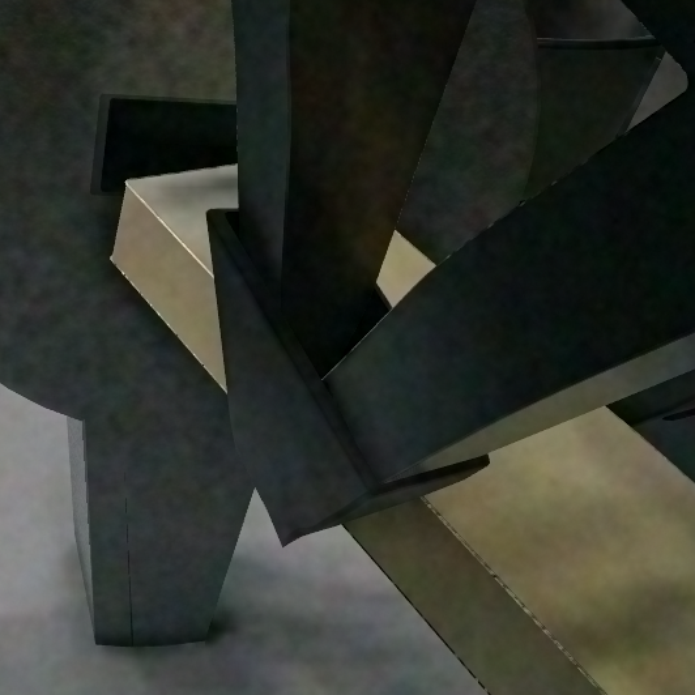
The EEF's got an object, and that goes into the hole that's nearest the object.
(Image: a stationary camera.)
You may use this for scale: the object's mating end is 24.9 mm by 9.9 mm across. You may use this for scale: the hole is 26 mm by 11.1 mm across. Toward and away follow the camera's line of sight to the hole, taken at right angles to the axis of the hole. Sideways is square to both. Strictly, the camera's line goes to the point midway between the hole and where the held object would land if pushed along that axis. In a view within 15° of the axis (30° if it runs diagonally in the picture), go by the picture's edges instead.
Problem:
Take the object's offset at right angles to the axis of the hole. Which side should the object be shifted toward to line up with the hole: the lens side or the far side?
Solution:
the lens side

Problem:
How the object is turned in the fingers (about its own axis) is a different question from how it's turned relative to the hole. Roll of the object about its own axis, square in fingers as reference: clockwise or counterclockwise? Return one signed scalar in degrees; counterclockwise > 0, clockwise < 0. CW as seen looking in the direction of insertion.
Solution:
0

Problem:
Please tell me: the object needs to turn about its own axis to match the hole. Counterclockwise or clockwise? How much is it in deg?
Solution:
counterclockwise, 1 deg

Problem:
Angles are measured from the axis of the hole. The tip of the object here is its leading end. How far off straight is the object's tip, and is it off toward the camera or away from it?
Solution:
19°, toward the camera

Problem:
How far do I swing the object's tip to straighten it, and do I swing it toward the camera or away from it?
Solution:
19°, away from the camera

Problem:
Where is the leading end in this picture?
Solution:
(208,203)

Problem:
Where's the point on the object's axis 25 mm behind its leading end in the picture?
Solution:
(339,333)

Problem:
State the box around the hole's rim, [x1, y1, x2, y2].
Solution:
[100, 98, 336, 199]

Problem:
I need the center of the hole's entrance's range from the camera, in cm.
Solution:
17.0 cm

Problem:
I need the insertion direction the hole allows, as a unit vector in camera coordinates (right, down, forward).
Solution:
[-0.20, -0.49, 0.85]

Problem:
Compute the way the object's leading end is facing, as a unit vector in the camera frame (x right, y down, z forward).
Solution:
[-0.53, -0.57, 0.62]

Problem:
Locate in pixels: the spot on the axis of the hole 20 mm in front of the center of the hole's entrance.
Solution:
(257,226)

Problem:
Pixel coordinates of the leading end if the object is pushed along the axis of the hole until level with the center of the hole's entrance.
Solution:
(200,185)

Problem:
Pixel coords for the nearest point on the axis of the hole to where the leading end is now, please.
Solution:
(227,168)
